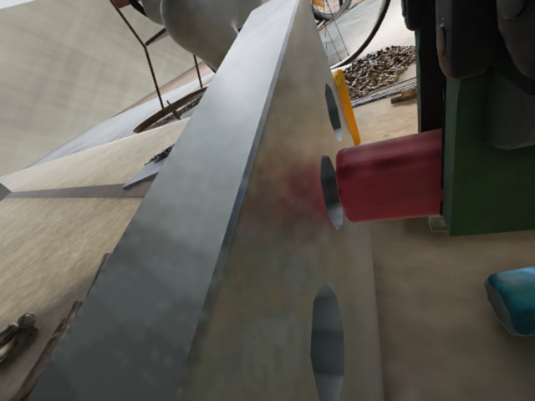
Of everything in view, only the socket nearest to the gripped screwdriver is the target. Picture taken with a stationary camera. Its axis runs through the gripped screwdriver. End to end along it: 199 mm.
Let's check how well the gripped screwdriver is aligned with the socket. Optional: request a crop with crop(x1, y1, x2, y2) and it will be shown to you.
crop(280, 120, 470, 310)
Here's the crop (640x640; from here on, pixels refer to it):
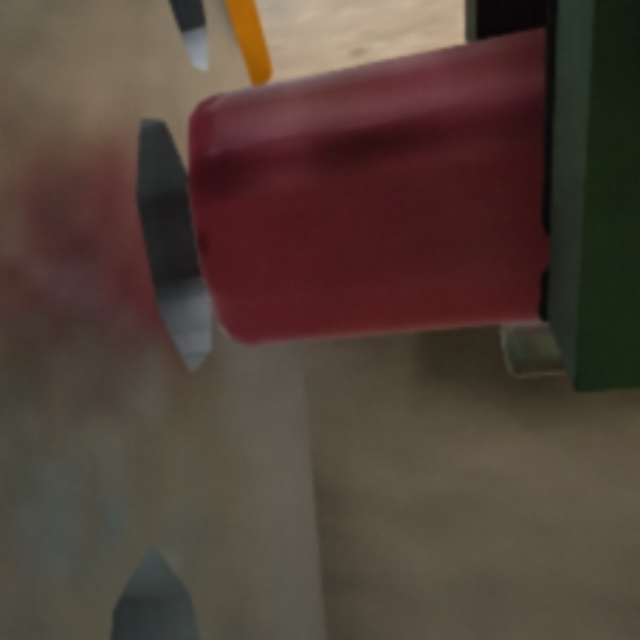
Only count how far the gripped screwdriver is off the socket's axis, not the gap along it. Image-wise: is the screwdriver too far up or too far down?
Too far up
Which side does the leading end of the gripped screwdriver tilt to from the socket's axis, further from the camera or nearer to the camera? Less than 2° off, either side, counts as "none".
Nearer
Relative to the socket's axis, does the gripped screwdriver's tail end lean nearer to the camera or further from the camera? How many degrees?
3° further
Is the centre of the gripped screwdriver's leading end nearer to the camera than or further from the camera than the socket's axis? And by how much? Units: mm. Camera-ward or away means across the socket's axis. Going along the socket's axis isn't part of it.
1.0 mm nearer
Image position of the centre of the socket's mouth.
(177,241)
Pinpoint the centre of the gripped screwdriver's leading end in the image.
(205,223)
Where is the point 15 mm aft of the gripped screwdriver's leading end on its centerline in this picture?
(381,196)
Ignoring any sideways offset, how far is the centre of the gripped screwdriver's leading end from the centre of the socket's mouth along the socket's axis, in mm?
3.1 mm
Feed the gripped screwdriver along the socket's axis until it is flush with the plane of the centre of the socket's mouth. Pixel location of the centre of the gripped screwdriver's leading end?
(172,229)
